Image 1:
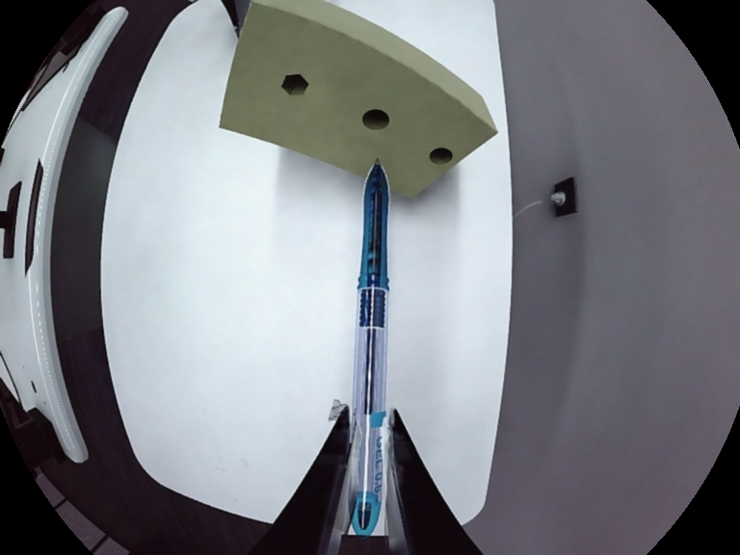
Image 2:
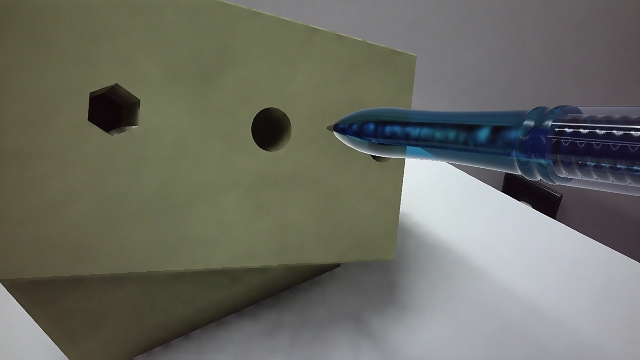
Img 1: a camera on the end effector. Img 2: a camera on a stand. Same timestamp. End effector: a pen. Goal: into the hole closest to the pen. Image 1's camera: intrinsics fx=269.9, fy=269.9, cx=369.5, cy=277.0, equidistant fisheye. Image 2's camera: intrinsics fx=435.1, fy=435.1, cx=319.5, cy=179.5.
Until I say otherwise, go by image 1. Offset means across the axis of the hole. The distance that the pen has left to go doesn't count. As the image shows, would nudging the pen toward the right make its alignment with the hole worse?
Yes
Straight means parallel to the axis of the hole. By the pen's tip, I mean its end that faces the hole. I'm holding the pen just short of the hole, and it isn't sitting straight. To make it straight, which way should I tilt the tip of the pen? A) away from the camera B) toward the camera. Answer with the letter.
A
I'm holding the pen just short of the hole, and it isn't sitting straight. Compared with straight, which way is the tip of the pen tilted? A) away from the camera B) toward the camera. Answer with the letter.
B
